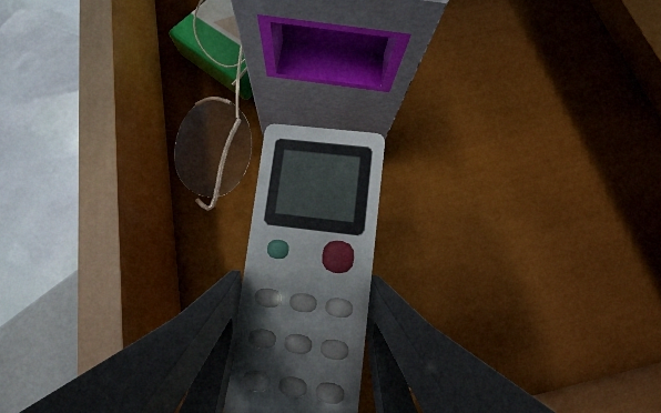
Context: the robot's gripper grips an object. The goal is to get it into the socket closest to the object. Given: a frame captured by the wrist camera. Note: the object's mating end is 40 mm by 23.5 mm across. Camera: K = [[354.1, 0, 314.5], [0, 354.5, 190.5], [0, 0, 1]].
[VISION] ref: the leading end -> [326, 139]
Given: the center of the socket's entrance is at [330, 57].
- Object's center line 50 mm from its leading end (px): [309, 279]
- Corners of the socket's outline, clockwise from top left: [270, 21], [397, 38], [380, 87], [276, 73]
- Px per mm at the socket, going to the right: 2.6
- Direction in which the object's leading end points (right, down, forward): [0.12, -0.98, 0.17]
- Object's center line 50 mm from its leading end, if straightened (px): [306, 279]
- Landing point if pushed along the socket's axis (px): [336, 66]
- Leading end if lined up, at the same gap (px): [319, 133]
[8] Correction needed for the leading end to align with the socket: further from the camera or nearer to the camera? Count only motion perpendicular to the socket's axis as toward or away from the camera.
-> Nearer
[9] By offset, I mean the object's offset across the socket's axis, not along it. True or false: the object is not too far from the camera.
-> False
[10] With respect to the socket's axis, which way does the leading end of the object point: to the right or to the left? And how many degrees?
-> Left, 1.1°
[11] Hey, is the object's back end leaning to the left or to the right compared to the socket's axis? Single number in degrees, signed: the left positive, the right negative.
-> -1.1
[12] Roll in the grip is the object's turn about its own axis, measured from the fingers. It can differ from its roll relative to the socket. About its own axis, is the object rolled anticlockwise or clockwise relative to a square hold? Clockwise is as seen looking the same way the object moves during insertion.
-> Anticlockwise
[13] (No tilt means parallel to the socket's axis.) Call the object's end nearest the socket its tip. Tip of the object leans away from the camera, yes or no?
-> No
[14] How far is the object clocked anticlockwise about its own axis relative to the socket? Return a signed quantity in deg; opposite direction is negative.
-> 4.6
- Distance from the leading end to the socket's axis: 5.1 mm
